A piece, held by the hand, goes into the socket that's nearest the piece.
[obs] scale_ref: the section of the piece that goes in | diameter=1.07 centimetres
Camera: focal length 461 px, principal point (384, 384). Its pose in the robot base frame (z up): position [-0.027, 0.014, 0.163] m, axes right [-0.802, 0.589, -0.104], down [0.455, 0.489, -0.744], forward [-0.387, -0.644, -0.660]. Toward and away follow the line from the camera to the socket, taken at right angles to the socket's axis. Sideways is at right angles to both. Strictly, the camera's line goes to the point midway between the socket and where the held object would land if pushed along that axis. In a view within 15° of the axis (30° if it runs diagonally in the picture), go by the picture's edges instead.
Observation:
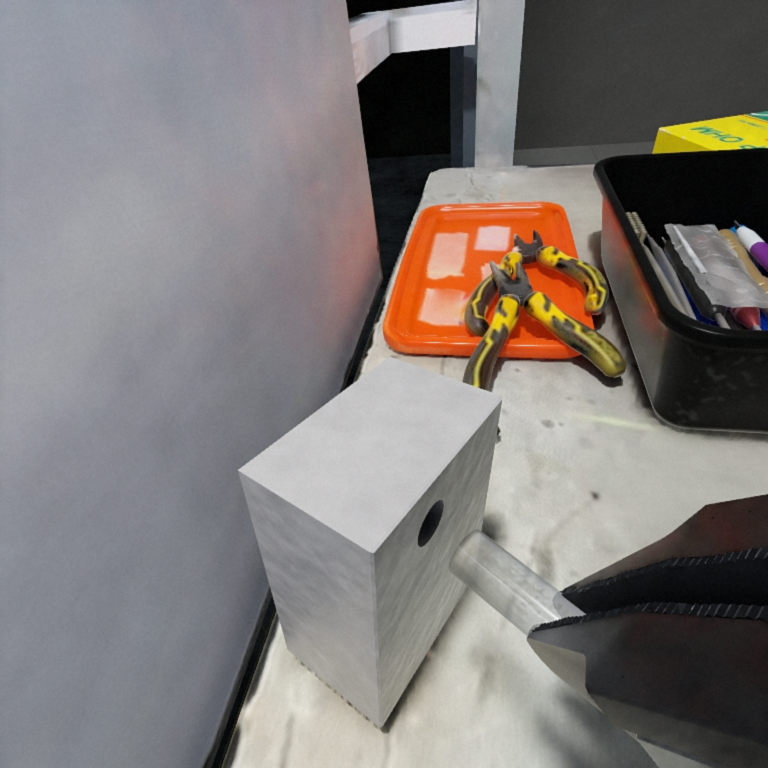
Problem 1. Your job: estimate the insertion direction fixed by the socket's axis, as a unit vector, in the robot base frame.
[0.32, -0.95, 0.00]
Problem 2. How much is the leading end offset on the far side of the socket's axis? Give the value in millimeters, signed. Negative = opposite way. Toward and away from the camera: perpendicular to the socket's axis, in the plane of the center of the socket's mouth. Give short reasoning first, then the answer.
Leading end at (465, 550), socket at (431, 523)
Gap along the axis ≈ 9.4 mm
Pushed straight in, it lands at (427, 529)
Its miss has a component of 0.6 px toward the camera
Scale that way ≈ 1.33 px/mm
Offset = 0.6 / 1.33 = 0.5 mm
Final answer: -0.5
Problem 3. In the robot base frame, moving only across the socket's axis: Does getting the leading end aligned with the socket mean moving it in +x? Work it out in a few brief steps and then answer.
Move down in the image ≈ -1.7 mm, along [0.85, 0.29, -0.44]
Move away from the camera ≈ 0.4 mm, along [-0.42, -0.14, -0.90]
x: -1.7 × 0.85 + 0.4 × -0.42 = -1.6 mm
Final answer: No
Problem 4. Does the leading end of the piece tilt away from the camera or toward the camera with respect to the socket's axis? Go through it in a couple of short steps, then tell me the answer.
If it were straight, the piece would be seen about 78° from end-on
It's seen about 72° from end-on
Its rear end leans 78 - 72 = 6° toward the camera, so its leading end points away from the camera
Final answer: Away
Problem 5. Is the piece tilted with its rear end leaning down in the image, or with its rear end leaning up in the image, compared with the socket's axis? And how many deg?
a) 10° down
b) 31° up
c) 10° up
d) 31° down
a
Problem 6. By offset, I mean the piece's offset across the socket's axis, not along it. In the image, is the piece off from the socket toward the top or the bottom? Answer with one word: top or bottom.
bottom
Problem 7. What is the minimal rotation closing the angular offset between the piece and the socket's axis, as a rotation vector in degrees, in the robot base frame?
[-1, 0, 11]
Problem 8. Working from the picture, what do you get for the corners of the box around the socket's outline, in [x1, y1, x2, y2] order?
[417, 499, 443, 547]
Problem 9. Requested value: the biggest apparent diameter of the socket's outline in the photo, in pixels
52 px
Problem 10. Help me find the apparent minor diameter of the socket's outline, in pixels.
15 px
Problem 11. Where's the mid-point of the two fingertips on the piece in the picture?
(547, 627)
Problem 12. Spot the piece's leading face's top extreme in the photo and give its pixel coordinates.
(479, 529)
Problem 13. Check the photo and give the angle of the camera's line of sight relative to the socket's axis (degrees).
73°
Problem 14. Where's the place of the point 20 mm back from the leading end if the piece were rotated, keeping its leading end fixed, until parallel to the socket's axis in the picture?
(557, 601)
